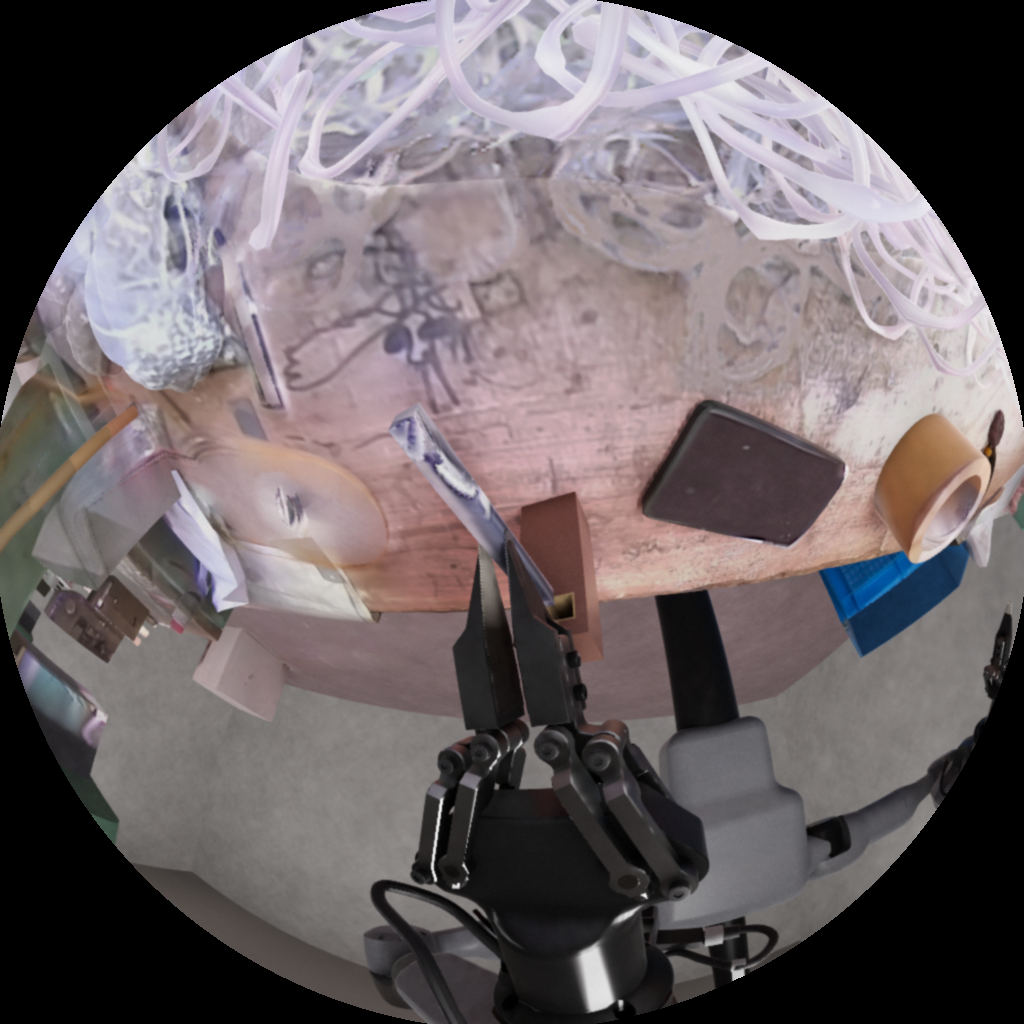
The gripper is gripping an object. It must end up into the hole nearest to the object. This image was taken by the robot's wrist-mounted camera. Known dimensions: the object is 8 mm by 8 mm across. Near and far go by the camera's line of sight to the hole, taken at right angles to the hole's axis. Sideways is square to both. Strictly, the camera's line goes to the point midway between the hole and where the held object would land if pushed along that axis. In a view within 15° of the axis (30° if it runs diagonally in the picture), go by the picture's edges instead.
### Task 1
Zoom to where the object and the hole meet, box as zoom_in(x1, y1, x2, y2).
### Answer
zoom_in(490, 540, 590, 640)
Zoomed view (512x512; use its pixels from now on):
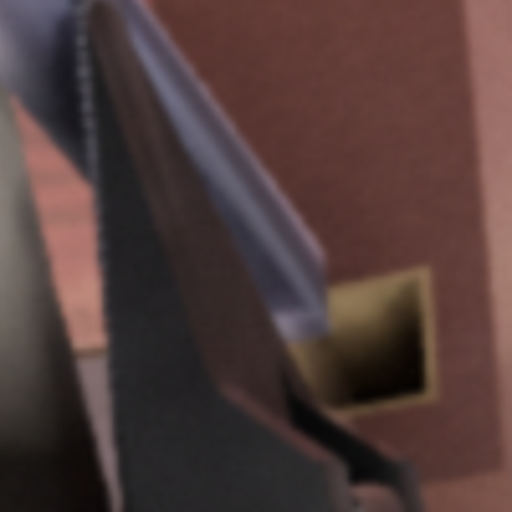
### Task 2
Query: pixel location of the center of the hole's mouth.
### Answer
(357,346)
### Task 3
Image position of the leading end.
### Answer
(281,305)
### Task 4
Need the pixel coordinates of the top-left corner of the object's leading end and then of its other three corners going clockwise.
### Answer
(234,276), (323,251), (331,334), (239,358)
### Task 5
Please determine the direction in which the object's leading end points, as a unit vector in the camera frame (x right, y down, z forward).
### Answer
[0.44, 0.64, 0.63]
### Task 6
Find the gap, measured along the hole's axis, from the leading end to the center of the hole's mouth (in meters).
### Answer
0.004
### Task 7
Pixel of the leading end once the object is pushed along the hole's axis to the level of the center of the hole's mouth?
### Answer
(299,331)
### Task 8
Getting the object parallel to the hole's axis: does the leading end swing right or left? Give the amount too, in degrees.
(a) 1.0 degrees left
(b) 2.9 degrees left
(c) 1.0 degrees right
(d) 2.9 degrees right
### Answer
b
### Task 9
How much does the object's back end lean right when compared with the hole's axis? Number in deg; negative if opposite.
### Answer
-2.9
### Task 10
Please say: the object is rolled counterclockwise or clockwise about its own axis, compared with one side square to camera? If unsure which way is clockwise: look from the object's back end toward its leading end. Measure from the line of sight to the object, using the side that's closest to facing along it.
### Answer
clockwise
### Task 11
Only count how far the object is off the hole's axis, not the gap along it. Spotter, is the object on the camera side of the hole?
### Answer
No
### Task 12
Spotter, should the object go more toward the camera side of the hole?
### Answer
Yes
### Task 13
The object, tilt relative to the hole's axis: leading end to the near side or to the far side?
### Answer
far side
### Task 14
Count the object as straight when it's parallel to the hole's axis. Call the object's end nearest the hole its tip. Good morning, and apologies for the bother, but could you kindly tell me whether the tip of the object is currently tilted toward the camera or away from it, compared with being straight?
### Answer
Away
